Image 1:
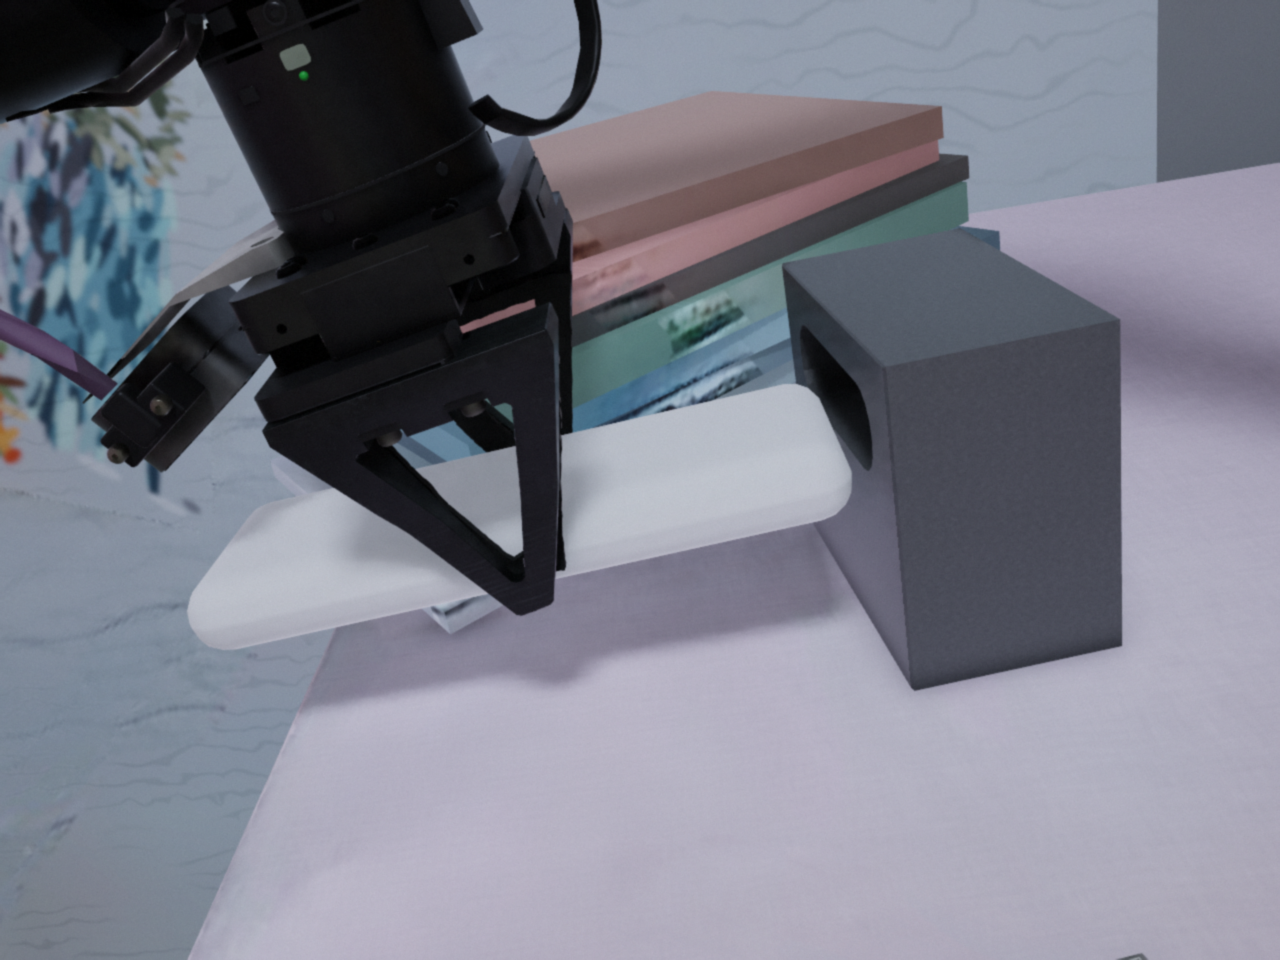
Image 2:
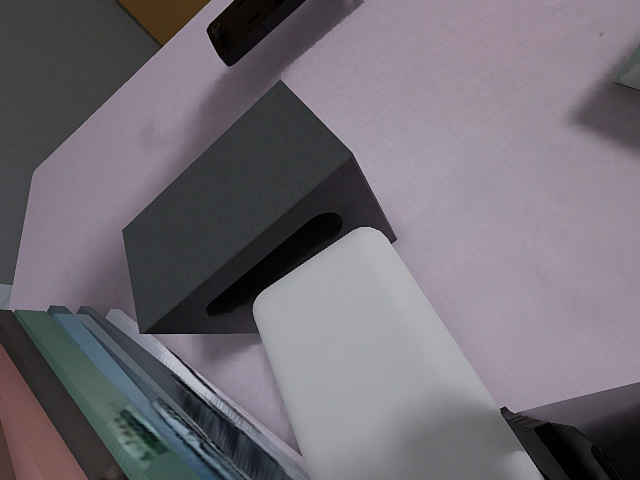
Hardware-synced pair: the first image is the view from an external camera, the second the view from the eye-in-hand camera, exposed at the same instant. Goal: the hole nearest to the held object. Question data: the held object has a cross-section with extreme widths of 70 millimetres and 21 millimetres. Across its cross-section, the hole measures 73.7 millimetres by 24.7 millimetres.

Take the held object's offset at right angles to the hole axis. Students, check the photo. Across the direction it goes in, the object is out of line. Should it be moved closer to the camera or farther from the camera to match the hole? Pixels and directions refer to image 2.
Closer

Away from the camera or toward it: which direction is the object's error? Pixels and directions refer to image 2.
Away from the camera.

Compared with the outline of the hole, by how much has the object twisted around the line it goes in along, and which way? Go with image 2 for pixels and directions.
Anticlockwise, 3°.

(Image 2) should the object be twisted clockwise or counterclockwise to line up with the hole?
clockwise

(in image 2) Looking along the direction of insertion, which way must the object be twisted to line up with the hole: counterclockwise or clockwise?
clockwise

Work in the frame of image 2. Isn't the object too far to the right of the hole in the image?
Yes

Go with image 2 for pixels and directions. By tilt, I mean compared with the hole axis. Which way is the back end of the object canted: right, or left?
It's canted left.

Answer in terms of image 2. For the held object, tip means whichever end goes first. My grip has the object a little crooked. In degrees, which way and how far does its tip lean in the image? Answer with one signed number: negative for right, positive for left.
-5°

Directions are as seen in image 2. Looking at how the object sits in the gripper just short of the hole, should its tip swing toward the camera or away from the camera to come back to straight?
Its tip should swing 6° away from the camera.

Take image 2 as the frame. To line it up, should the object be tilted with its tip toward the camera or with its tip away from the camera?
Tilt it 6° with its tip away from the camera.
